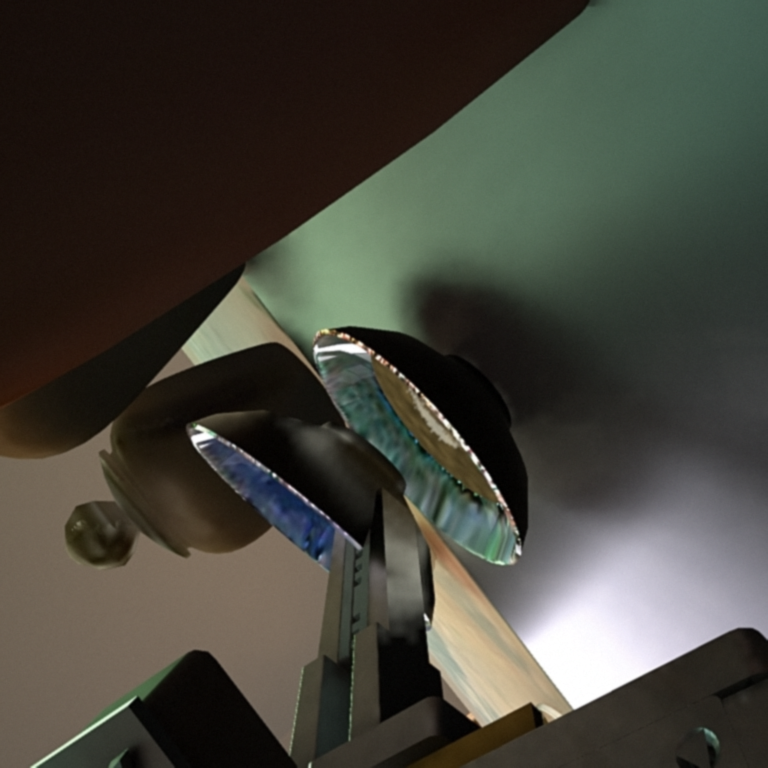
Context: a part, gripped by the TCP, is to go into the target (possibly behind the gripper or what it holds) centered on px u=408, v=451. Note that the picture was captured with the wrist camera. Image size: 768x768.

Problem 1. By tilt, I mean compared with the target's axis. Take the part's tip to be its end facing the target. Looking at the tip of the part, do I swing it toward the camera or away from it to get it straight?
Toward
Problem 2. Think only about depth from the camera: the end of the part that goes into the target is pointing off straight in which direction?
Away from the camera
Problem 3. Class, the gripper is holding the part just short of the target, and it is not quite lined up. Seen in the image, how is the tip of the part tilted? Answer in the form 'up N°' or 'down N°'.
up 10°
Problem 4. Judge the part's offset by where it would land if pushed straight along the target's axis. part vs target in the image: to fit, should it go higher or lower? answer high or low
low
